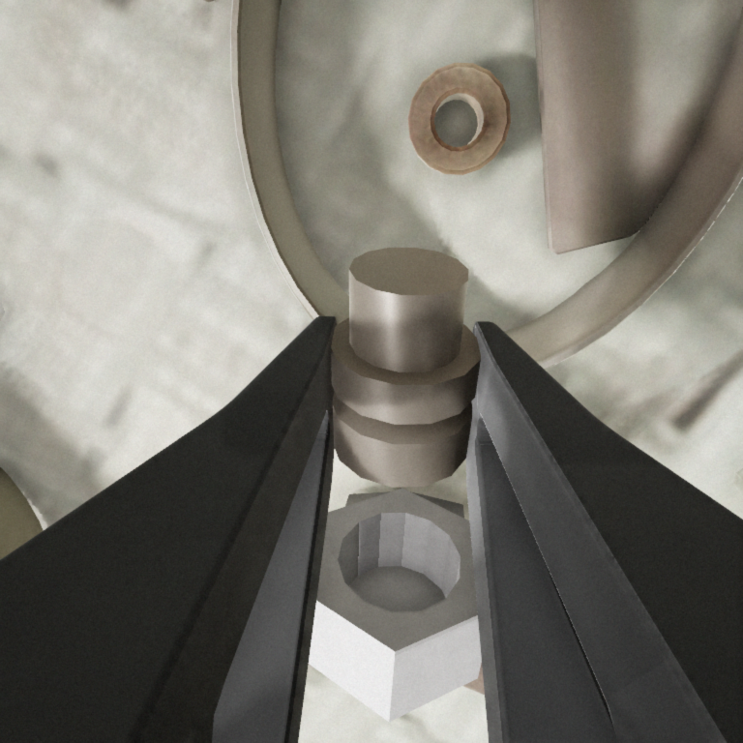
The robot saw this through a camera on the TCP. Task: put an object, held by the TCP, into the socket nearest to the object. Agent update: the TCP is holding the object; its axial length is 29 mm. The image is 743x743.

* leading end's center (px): (399, 439)
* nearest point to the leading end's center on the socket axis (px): (410, 420)
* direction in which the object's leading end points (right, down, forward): [-0.03, 0.83, 0.55]

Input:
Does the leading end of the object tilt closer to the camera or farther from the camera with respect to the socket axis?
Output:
farther

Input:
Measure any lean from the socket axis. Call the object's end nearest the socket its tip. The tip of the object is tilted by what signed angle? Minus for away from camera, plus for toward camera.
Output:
-2°
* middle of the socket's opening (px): (399, 557)
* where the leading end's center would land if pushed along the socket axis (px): (389, 578)
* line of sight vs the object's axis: 50°

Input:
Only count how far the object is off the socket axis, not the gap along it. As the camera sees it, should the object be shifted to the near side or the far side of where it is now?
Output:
the far side
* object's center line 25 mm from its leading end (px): (409, 298)
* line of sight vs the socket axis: 40°
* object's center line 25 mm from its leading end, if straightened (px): (409, 296)
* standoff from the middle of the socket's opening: 34.4 mm
